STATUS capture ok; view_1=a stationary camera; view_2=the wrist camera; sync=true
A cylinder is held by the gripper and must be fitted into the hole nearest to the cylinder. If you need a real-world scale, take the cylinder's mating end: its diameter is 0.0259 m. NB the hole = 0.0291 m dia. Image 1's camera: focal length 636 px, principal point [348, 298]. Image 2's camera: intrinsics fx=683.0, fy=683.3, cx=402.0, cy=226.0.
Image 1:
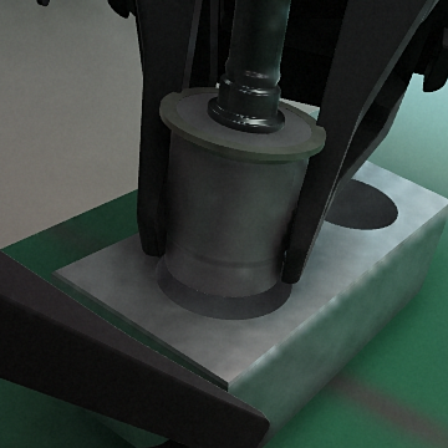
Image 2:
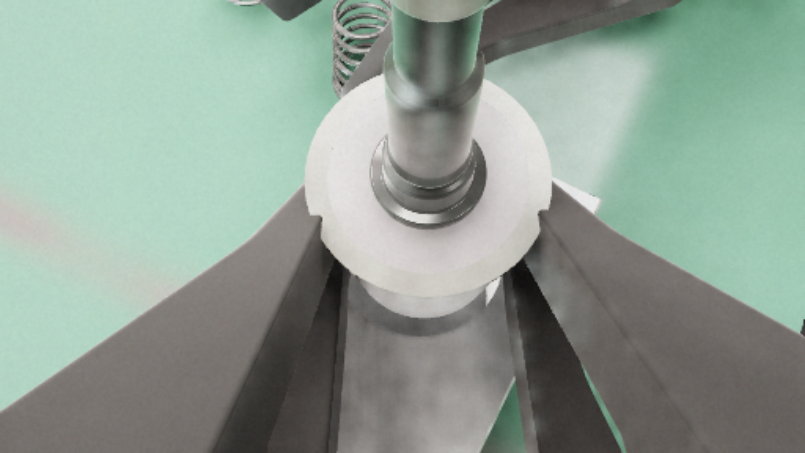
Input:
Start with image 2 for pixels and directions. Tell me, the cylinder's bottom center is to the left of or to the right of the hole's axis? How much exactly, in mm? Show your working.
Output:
Bottom at [423, 246], hole at [419, 253]
Gap along the axis ≈ 3.1 mm
Pushed straight in, it lands at [423, 252]
Its miss has a component of 4.1 px right
Scale that way ≈ 5.77 px/mm
Offset = 4.1 / 5.77 = 0.7 mm
Final answer: 0.7 mm right
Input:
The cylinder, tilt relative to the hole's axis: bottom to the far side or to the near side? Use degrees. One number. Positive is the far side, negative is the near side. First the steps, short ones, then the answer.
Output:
If it were straight, the cylinder would be seen about 18° from end-on
It's seen about 16° from end-on
Its upper end leans 18 - 16 = 2° to the near side, so its bottom points to the far side
Final answer: 2
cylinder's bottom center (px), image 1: [223, 264]
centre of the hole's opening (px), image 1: [225, 276]
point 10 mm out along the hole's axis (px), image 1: [231, 237]
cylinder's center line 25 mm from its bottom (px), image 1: [240, 155]
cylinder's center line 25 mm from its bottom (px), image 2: [426, 196]
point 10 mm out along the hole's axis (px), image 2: [420, 234]
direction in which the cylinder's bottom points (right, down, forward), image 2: [0.01, 0.30, 0.95]
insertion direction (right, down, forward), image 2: [0.01, 0.34, 0.94]
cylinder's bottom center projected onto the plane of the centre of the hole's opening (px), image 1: [222, 275]
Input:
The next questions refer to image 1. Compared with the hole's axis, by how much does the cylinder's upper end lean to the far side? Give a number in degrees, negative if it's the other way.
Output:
2
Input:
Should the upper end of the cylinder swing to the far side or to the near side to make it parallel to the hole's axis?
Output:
near side
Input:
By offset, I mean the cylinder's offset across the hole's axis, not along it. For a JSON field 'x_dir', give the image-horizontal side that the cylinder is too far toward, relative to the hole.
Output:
left
